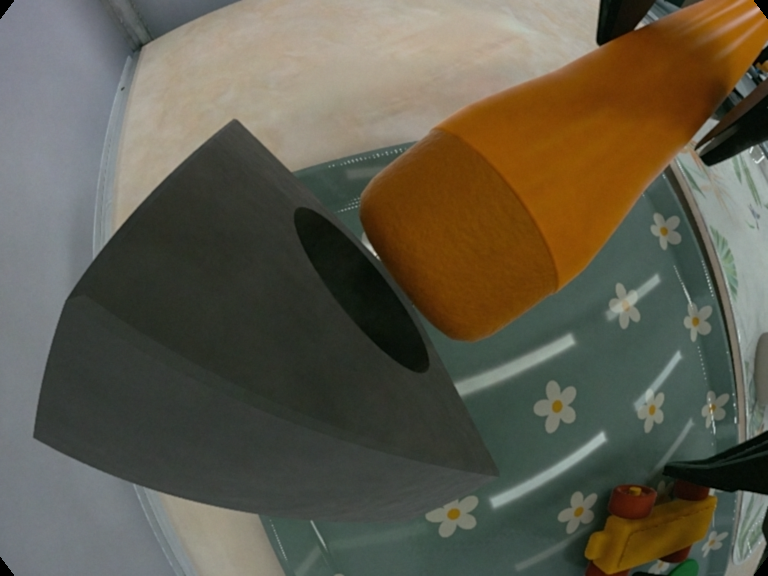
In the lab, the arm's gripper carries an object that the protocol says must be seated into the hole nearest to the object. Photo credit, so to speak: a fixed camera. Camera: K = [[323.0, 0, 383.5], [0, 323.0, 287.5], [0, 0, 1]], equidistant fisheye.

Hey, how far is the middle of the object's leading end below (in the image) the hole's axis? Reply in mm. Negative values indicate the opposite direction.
3.8

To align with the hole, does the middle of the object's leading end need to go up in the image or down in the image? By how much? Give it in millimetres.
3.8 mm up

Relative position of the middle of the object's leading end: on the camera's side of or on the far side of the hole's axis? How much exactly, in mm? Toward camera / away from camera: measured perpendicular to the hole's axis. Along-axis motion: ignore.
0.3 mm to the far side

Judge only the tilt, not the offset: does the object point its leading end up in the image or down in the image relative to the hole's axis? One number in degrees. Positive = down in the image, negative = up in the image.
-1

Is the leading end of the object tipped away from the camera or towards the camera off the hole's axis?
Towards
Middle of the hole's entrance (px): (367, 285)
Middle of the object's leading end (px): (398, 282)
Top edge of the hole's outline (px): (306, 207)
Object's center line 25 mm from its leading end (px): (485, 216)
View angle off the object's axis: 83 degrees
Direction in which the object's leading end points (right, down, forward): [-0.79, 0.59, 0.17]
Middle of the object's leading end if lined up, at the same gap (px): (387, 269)
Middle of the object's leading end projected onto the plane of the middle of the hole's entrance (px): (377, 298)
